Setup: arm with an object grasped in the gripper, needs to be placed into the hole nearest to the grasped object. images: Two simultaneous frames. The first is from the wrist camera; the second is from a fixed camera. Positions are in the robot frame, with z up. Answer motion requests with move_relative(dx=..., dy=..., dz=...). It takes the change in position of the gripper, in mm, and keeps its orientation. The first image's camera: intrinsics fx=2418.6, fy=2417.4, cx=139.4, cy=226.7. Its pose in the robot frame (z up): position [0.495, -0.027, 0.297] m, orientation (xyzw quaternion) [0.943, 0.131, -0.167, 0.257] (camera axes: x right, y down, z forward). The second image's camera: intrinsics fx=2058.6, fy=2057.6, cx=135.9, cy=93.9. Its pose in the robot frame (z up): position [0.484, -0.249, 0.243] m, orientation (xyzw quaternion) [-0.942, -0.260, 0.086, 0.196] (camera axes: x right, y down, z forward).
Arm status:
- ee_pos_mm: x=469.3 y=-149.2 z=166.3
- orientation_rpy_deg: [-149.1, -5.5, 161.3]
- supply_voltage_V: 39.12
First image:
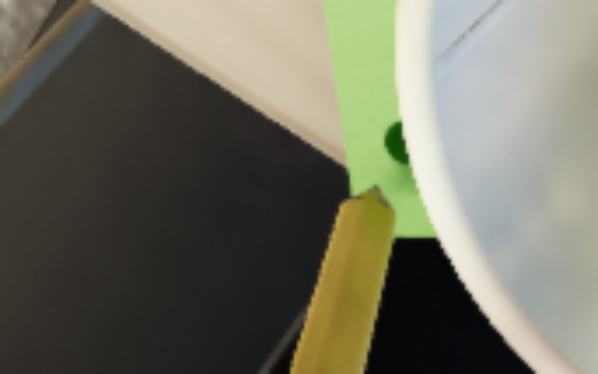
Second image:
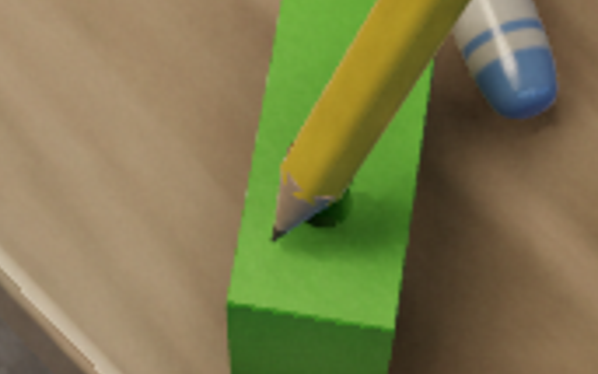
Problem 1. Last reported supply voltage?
39.12 V
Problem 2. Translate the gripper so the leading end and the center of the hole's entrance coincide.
move_relative(dx=2.4, dy=7.0, dz=-0.9)
